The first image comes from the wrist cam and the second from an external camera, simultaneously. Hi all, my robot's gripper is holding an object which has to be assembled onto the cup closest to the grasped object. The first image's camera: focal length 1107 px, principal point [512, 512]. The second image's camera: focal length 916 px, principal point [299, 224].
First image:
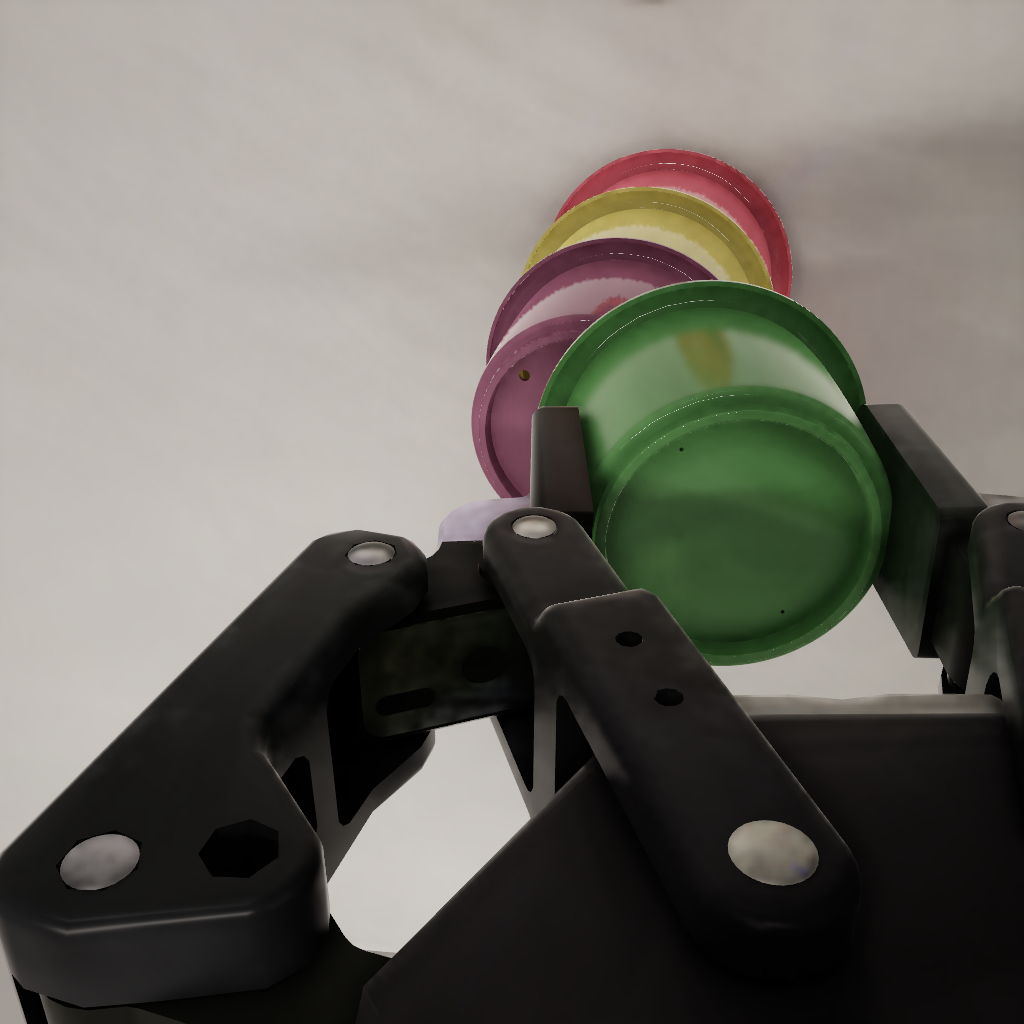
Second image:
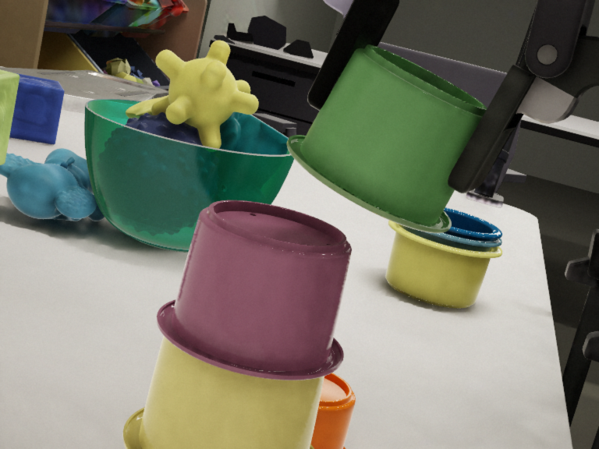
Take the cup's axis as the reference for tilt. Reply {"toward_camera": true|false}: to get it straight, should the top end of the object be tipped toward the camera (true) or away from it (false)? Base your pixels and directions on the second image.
{"toward_camera": false}
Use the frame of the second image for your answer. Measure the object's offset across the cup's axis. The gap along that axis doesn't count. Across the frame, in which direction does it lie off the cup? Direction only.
right
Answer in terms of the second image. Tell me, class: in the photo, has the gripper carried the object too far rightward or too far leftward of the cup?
It has carried it too far rightward.
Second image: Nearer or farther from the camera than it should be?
farther
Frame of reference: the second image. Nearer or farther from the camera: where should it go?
nearer
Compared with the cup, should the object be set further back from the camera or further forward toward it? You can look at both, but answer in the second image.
Further forward
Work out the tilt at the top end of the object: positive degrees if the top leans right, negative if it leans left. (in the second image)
+14°
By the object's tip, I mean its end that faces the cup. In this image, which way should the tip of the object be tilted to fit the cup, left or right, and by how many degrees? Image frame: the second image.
Right, 14 degrees
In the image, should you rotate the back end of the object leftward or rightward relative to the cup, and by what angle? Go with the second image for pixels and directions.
Leftward, 14°
